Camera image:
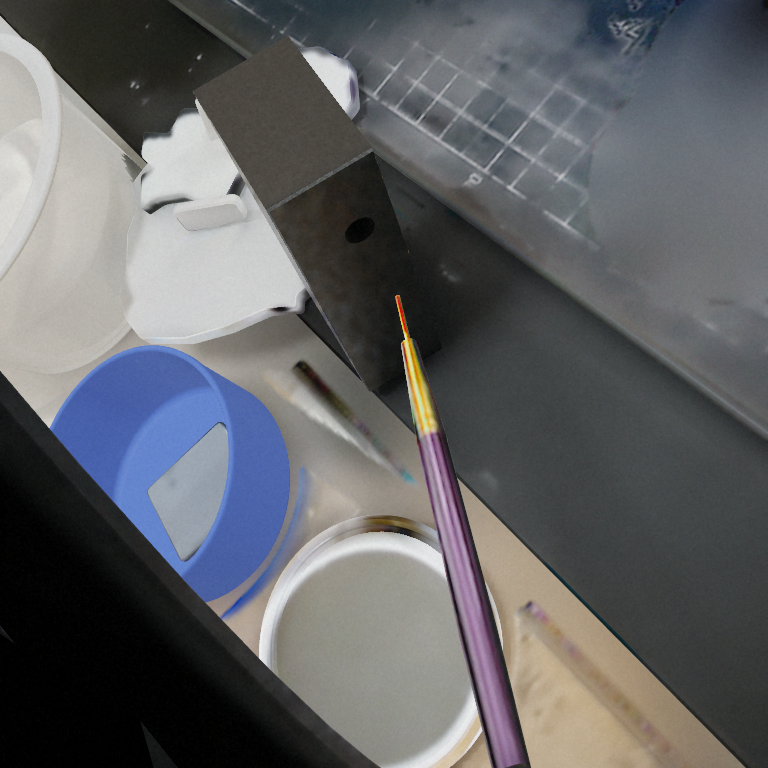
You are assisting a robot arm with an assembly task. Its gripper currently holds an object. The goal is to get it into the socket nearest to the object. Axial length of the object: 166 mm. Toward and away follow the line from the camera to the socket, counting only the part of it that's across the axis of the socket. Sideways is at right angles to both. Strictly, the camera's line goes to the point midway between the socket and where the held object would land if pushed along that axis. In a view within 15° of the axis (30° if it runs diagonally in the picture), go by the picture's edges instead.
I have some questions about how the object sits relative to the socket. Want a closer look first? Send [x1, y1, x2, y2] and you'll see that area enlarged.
[300, 200, 560, 460]
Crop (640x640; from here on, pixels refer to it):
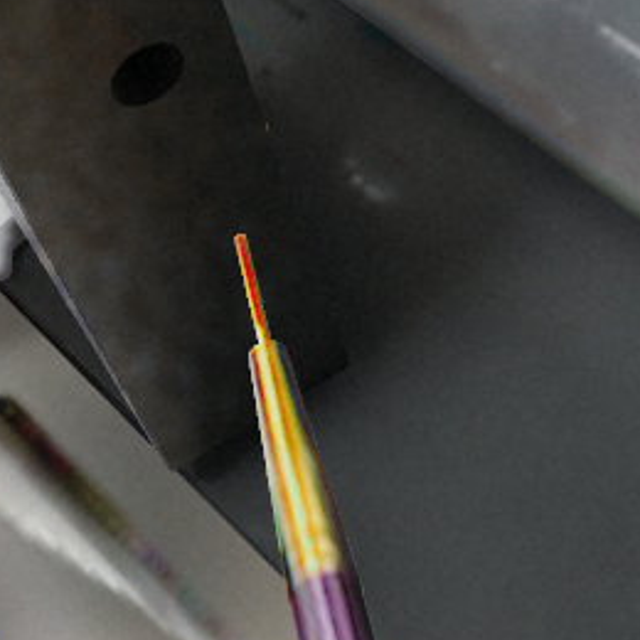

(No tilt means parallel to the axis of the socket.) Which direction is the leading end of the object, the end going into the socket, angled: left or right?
right

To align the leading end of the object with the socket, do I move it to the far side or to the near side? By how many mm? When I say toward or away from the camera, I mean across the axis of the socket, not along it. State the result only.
Near side, 8 mm

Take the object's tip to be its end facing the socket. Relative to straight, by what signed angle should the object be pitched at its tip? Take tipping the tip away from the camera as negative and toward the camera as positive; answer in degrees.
+12°

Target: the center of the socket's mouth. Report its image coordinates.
(147, 75)

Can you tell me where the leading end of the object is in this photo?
(240, 237)

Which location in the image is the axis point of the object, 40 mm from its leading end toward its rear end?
(332, 621)

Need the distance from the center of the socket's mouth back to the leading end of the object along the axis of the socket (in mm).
14 mm

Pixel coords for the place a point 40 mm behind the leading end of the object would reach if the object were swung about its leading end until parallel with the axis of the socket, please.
(487, 599)

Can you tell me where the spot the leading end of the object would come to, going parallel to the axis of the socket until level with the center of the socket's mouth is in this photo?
(166, 129)
